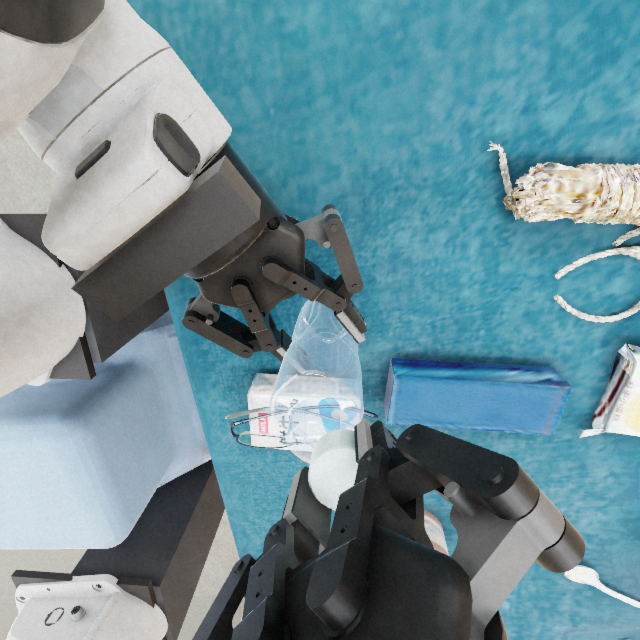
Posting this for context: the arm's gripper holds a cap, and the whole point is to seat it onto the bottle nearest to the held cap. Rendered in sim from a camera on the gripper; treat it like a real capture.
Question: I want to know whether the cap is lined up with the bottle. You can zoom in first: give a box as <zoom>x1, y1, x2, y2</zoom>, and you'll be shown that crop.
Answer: <zoom>230, 380, 450, 600</zoom>
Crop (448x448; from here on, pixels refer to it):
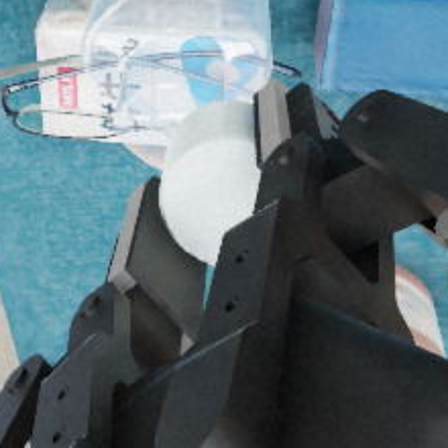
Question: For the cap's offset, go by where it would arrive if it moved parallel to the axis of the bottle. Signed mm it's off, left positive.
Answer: -17 mm
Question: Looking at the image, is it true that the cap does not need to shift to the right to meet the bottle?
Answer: Yes
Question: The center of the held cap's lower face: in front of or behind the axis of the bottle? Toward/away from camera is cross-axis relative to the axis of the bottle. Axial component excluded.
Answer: behind
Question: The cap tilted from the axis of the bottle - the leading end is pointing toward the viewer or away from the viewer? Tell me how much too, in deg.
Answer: 13° away
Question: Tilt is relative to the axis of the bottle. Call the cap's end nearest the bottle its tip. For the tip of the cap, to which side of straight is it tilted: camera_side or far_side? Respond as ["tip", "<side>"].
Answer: ["tip", "far_side"]
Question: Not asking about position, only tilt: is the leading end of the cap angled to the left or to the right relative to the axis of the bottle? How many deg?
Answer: 1° right
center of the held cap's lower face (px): (233, 163)
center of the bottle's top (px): (167, 129)
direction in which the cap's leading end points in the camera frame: [0.08, -0.16, 0.98]
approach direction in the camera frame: [0.07, -0.37, 0.92]
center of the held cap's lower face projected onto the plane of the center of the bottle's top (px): (234, 147)
